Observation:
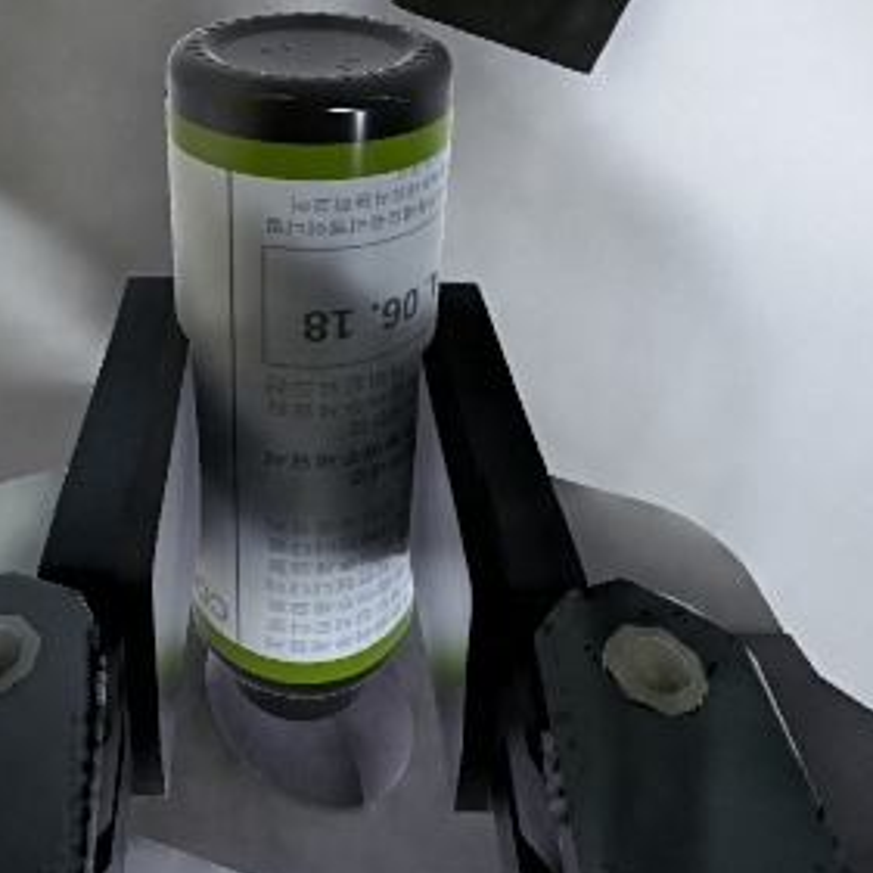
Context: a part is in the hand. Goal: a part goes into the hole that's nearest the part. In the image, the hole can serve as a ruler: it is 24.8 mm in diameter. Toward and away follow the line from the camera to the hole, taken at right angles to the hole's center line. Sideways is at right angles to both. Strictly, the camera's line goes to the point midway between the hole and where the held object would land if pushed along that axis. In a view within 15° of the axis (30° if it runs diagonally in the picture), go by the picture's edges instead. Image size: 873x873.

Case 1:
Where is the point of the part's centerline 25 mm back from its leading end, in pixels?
[302, 474]
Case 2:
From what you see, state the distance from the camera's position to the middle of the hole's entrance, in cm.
12.1 cm
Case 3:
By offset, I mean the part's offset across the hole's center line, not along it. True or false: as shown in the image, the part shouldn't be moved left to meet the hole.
True
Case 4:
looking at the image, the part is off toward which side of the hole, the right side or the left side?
the left side
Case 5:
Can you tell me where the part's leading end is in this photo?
[299, 651]
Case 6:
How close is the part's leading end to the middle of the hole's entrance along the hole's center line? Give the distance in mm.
5.3 mm
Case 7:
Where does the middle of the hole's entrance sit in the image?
[310, 690]
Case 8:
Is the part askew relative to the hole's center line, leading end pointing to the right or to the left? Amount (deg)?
17.5° right
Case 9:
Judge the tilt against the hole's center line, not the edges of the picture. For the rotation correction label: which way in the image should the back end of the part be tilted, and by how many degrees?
Right, 17.5°
